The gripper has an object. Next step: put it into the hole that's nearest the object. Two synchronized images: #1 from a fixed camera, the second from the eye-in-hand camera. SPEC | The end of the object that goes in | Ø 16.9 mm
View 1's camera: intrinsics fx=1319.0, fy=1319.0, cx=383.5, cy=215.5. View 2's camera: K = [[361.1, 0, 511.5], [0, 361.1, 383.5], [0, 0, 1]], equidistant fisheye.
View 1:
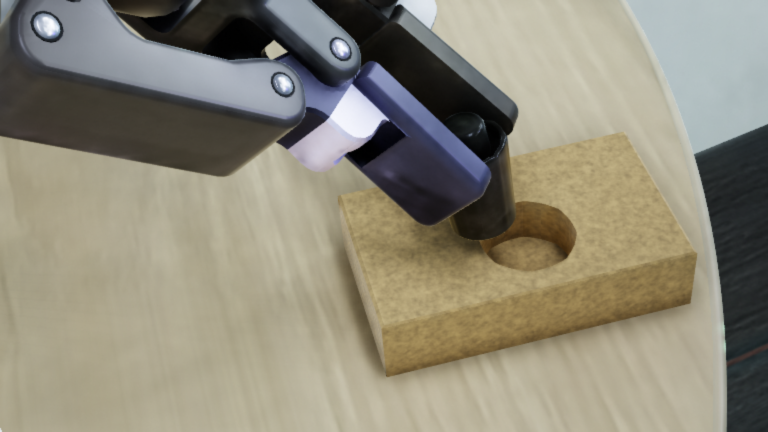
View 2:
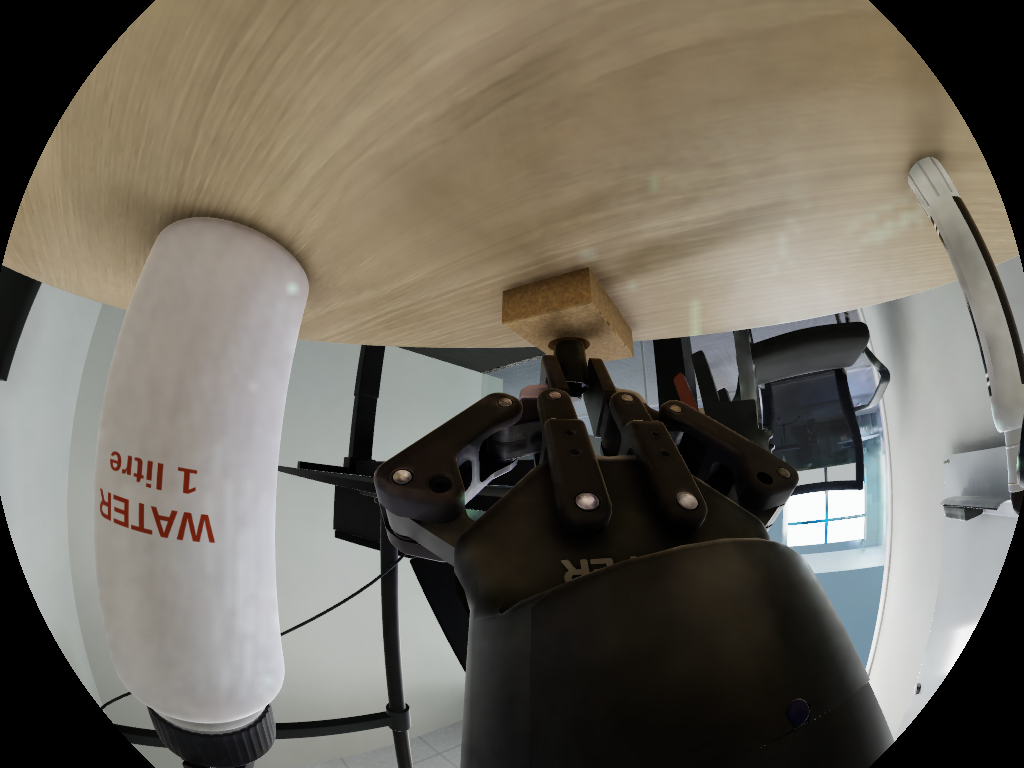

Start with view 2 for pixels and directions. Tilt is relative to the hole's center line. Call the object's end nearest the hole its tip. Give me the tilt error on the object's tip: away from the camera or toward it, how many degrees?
Away from the camera, 8.8°

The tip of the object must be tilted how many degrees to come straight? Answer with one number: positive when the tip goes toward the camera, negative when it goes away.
+8.8°

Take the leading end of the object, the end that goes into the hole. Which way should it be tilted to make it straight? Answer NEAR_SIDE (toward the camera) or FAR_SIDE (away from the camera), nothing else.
NEAR_SIDE

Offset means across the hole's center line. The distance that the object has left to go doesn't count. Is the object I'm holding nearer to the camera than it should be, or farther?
It's nearer than it should be.

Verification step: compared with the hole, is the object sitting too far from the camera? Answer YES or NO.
NO

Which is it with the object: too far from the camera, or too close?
Too close to the camera, 10 mm.
